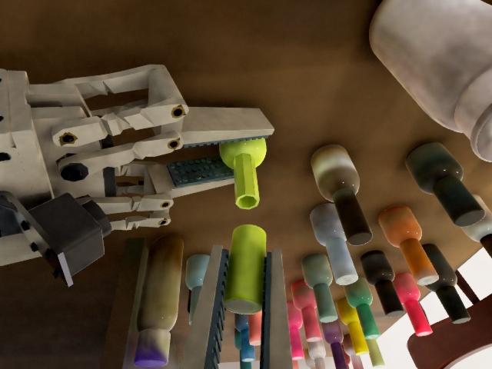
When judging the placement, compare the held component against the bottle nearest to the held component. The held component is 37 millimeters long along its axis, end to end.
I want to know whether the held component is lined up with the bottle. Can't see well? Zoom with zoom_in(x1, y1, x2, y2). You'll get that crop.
zoom_in(180, 140, 360, 320)
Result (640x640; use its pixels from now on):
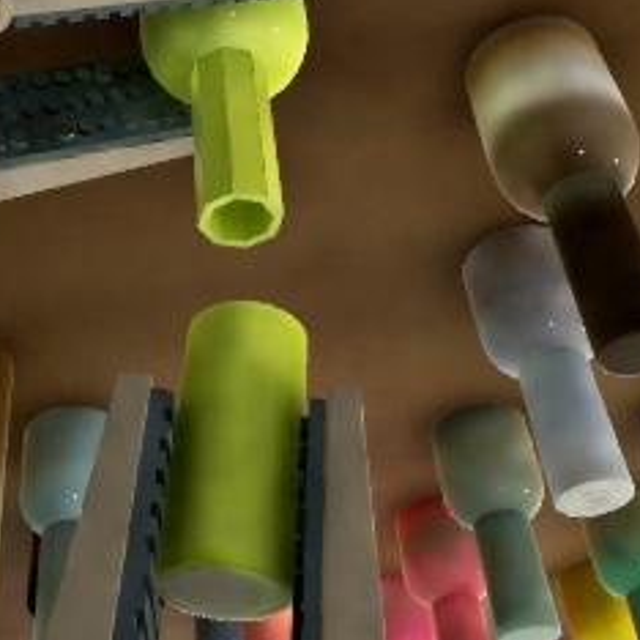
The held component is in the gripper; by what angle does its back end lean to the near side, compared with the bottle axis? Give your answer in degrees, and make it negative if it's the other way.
1
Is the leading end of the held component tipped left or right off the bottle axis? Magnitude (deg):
right, 9 deg
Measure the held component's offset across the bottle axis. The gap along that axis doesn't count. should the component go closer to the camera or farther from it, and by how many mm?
closer to the camera, 3.4 mm
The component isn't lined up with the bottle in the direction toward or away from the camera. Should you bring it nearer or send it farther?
Nearer
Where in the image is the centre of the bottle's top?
(240, 220)
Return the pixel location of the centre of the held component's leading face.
(248, 334)
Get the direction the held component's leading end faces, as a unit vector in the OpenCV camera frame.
[0.08, -0.71, 0.70]
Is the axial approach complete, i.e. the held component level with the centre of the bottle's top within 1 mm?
no
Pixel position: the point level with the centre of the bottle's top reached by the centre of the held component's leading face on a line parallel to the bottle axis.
(238, 235)
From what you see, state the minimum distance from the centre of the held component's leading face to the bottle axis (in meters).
0.0034 m
